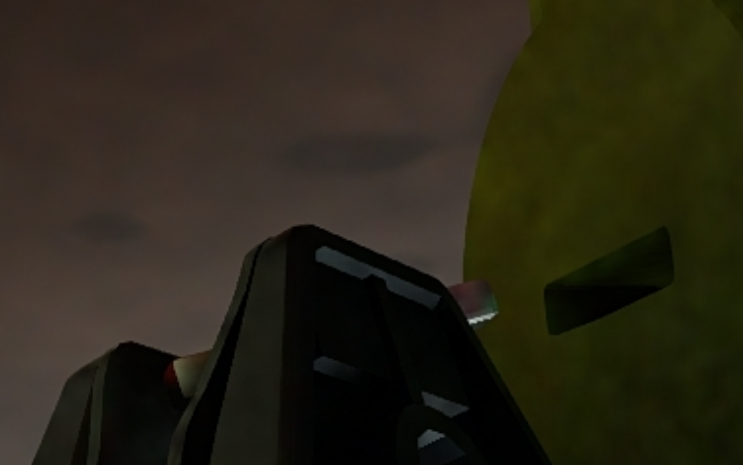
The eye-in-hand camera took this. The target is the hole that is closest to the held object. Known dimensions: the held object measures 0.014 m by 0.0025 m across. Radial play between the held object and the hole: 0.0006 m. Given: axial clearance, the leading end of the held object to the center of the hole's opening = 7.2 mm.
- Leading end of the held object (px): (487, 301)
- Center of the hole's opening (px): (605, 285)
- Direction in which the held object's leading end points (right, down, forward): [0.88, -0.19, 0.43]
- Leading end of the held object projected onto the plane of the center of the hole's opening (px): (590, 302)
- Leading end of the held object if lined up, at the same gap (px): (501, 283)

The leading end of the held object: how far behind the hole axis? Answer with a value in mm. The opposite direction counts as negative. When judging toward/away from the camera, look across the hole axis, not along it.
1.7

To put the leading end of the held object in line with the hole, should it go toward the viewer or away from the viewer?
Toward

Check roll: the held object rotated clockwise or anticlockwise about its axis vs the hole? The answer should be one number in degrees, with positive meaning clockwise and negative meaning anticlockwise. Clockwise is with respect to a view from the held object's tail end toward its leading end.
-6

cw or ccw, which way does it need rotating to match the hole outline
cw

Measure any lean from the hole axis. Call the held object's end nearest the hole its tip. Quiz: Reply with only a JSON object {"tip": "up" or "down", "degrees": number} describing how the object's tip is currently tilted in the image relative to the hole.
{"tip": "up", "degrees": 14}

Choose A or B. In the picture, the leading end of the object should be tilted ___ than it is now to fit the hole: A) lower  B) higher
A

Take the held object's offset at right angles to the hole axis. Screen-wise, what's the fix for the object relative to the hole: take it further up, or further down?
Take it further up on the screen.

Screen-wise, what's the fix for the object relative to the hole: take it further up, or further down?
Take it further up on the screen.
